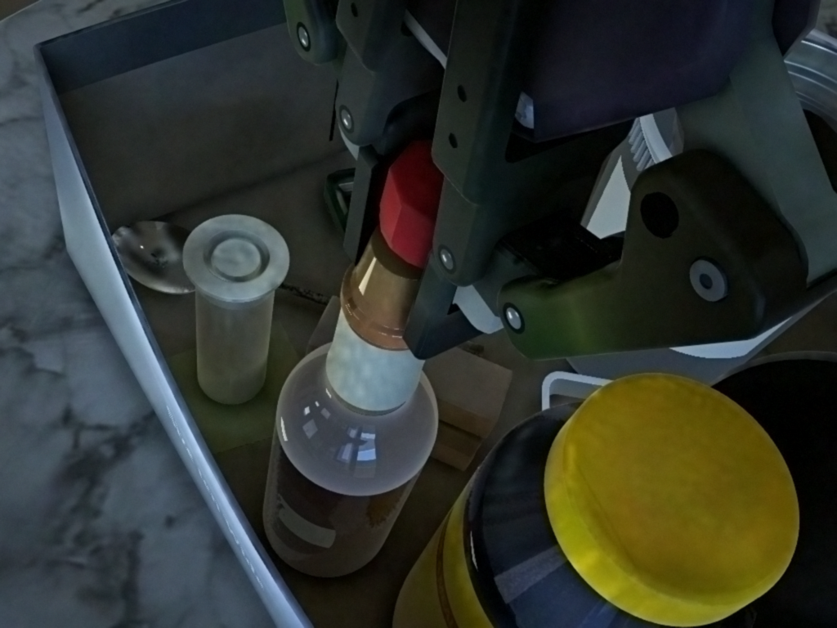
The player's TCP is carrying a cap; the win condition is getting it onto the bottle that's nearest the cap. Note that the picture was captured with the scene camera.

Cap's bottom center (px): (433,226)
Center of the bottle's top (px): (412,245)
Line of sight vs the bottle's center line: 38°
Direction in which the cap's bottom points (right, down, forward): [-0.21, 0.53, 0.82]
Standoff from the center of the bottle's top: 8 mm
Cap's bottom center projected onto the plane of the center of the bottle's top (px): (426,249)
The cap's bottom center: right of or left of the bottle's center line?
Right
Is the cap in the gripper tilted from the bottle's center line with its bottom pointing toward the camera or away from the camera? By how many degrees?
1° toward
